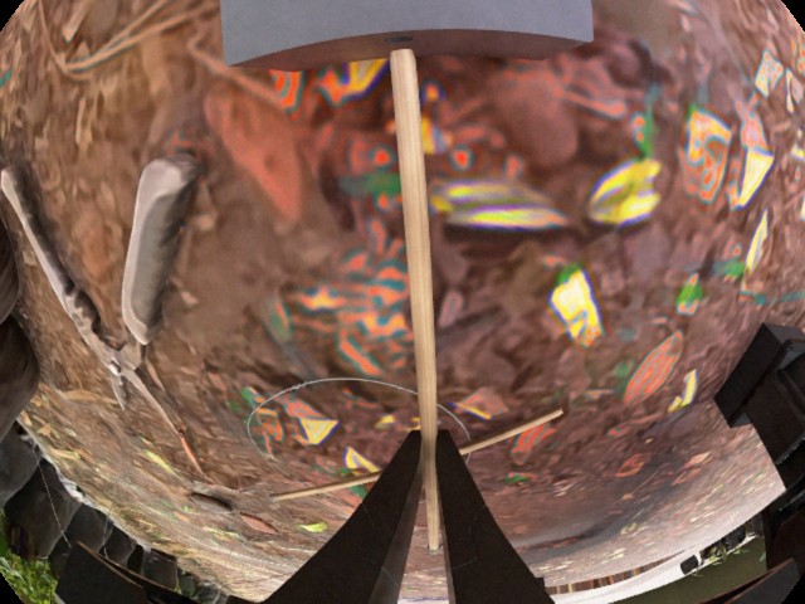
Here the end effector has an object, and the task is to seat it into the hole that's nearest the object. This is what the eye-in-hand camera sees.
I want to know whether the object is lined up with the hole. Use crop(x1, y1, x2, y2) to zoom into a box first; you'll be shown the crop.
crop(340, 20, 470, 150)
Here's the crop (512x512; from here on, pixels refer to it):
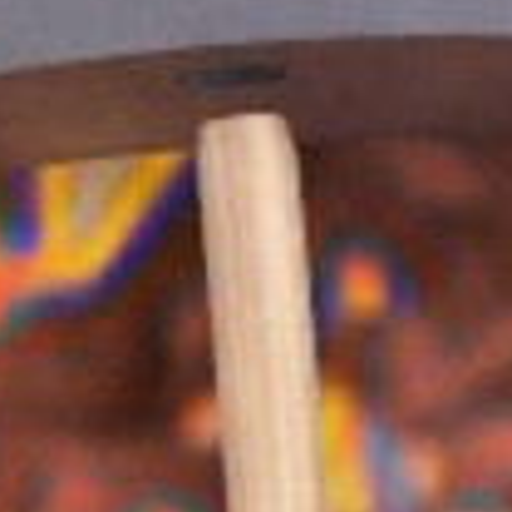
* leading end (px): [244, 125]
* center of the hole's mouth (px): [230, 77]
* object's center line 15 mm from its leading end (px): [268, 389]
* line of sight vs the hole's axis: 78 degrees
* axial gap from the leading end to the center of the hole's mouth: 3.1 mm
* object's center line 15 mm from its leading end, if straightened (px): [260, 390]
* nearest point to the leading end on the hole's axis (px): [233, 130]
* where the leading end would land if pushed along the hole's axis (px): [241, 71]

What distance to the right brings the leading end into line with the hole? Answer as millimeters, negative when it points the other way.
-0.6

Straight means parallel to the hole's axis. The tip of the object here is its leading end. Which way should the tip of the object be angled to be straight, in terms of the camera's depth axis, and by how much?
Toward the camera, 7°

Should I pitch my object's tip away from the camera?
No.

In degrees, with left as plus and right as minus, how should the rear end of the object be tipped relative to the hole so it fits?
+2°

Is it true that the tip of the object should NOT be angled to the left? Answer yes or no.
yes

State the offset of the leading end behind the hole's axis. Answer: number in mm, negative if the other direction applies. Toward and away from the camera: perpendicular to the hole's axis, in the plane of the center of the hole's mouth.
-1.5
